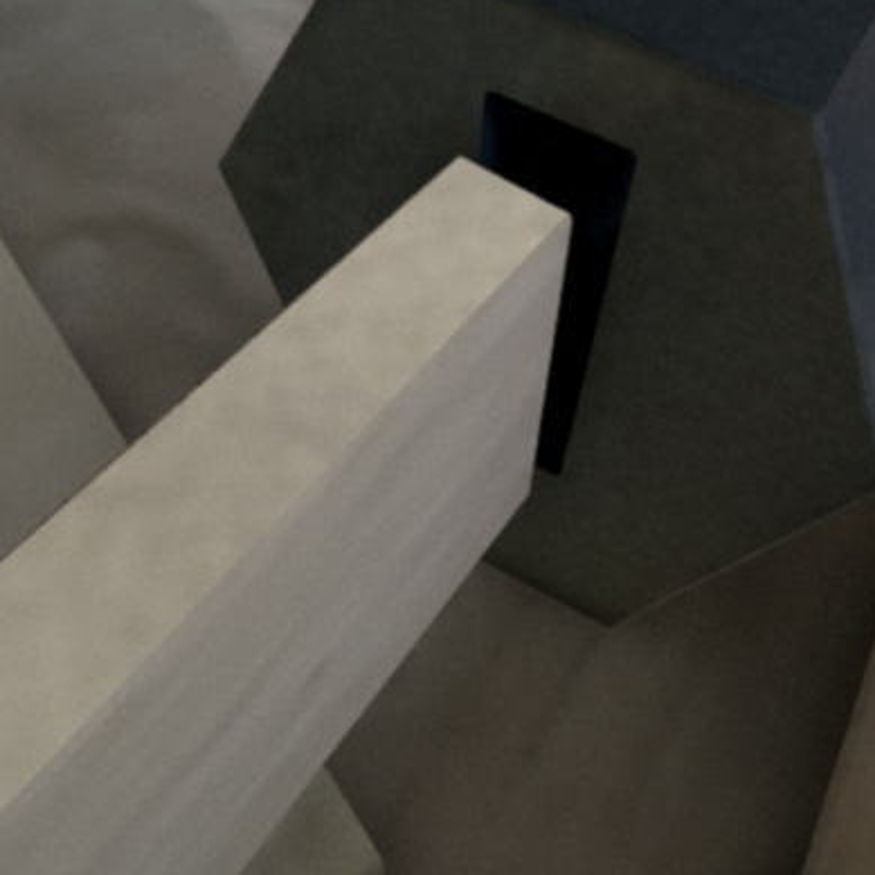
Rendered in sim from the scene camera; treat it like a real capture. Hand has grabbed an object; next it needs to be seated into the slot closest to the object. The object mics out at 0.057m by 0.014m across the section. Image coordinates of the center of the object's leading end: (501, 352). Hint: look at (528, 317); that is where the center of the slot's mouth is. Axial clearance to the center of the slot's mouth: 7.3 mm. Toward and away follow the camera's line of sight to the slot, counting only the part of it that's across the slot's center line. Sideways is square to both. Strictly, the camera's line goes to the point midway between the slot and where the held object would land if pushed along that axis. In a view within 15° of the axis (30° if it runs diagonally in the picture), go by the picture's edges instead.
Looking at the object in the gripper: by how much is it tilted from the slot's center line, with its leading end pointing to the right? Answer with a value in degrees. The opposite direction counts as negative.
3
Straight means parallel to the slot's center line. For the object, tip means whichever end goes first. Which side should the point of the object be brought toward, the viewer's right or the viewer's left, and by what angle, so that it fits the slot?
The viewer's left, 3°
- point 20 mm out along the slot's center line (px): (446, 424)
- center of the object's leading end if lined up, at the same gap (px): (500, 353)
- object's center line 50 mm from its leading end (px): (194, 698)
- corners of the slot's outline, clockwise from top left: (485, 87), (638, 153), (559, 478), (456, 425)
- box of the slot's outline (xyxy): [456, 87, 638, 478]
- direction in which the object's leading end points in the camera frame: [0.52, -0.64, 0.57]
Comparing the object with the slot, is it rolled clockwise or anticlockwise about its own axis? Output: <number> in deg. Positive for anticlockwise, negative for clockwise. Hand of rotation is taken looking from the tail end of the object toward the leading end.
0
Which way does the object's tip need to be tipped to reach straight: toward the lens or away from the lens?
Away from the lens, by 5°.
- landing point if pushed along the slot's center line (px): (529, 316)
